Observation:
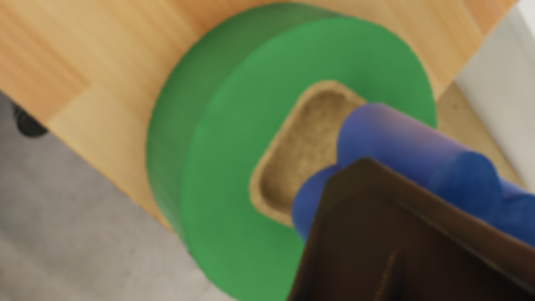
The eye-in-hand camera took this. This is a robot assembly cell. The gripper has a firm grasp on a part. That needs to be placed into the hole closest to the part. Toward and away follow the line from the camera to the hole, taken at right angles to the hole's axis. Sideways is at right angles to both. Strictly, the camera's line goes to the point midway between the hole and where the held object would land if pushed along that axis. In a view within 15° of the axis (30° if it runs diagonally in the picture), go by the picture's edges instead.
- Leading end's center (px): (375, 188)
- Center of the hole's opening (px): (328, 161)
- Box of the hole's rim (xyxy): [246, 78, 397, 239]
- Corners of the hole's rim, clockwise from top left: (319, 78), (397, 132), (336, 239), (246, 195)
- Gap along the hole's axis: 36.4 mm
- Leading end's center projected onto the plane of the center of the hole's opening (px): (304, 141)

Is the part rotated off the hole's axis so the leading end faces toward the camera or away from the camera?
Away

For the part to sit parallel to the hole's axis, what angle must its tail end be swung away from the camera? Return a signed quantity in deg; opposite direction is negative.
8.4

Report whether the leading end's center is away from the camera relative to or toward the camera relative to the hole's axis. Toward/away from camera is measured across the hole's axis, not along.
Toward

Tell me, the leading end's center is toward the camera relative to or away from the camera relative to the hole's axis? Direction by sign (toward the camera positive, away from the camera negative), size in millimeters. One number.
11.5

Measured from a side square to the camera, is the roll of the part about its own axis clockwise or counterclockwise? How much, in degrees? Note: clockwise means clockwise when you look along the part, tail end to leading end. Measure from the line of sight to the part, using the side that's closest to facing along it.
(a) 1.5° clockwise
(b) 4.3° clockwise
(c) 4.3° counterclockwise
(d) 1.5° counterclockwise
c

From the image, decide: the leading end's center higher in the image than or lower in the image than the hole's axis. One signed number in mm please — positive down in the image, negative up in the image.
-0.9

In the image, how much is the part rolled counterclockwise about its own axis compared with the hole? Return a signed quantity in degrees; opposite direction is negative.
-1.7
